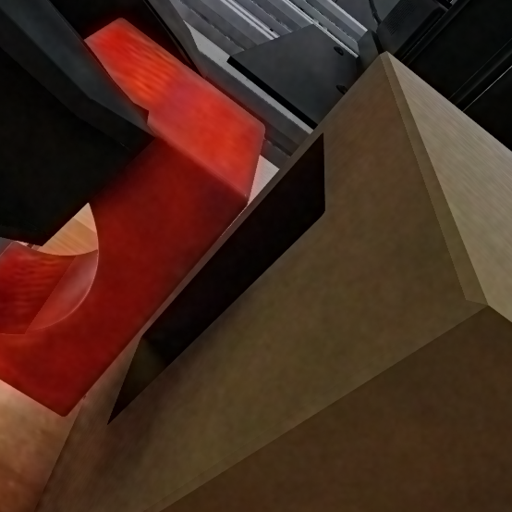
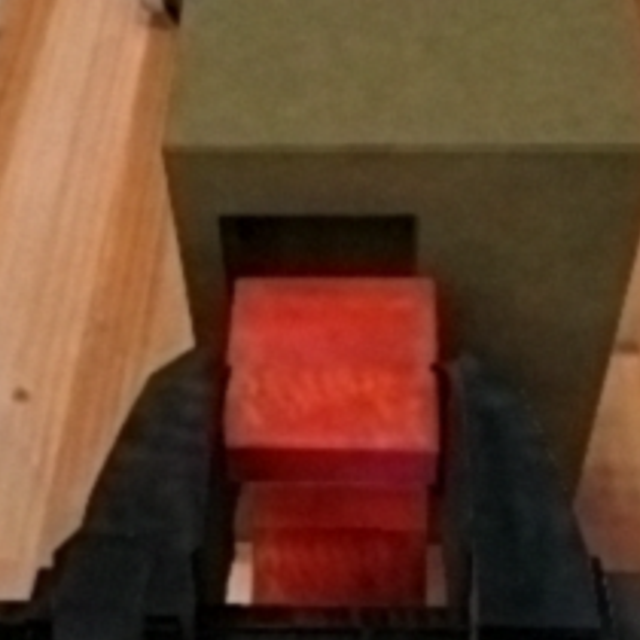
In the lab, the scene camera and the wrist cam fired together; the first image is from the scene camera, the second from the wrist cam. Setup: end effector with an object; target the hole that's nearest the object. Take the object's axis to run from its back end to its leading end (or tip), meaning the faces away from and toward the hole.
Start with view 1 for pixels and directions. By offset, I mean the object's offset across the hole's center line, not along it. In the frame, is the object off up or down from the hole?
down

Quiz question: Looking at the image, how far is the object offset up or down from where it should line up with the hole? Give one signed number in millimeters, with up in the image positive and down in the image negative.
-4.0 mm

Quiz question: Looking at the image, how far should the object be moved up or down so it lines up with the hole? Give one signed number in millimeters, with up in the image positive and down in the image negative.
+4.0 mm
